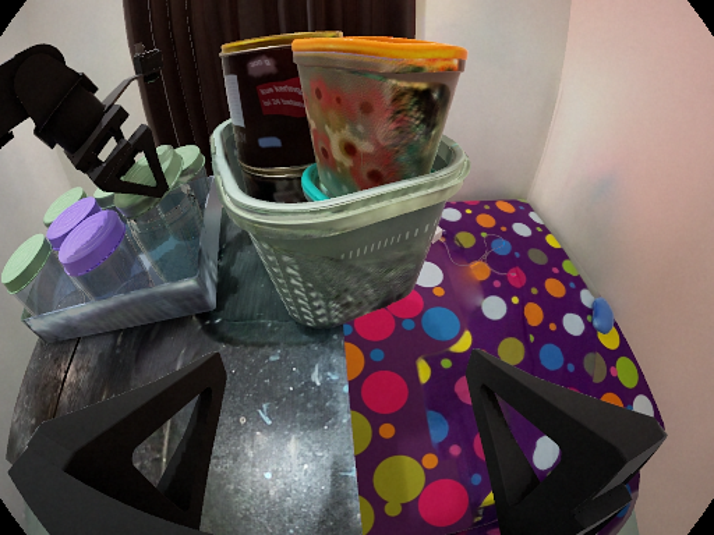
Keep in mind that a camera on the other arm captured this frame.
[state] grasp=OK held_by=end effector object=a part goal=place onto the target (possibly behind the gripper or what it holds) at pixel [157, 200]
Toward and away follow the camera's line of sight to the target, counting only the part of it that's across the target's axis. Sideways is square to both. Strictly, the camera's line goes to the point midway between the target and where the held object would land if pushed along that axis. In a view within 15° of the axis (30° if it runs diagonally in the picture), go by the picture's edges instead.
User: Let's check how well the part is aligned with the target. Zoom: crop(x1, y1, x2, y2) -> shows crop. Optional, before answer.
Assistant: crop(100, 130, 240, 270)
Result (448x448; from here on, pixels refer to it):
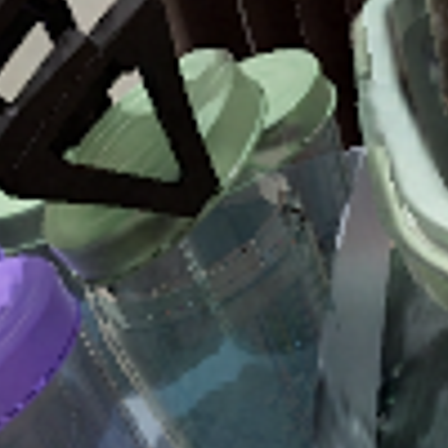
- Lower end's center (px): x=162, y=175
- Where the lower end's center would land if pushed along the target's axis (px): x=182, y=225
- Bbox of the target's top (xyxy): [84, 164, 289, 301]
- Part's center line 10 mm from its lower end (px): x=146, y=158
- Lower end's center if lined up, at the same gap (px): x=163, y=177
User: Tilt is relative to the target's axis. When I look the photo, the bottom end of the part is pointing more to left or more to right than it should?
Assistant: right
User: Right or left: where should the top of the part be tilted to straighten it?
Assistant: right
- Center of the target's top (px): x=184, y=226
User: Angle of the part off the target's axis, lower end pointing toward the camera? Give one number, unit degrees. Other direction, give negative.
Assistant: -5
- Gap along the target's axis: 22.2 mm
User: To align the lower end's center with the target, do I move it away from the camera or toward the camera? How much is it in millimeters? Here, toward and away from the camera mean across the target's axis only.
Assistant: Hard to tell from this view: probably between 13.0 mm toward and 5.0 mm away. A closer look or another angle would help.
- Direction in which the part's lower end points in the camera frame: [0.17, 0.45, 0.88]
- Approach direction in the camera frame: [-0.02, 0.69, 0.72]
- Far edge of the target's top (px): x=167, y=187
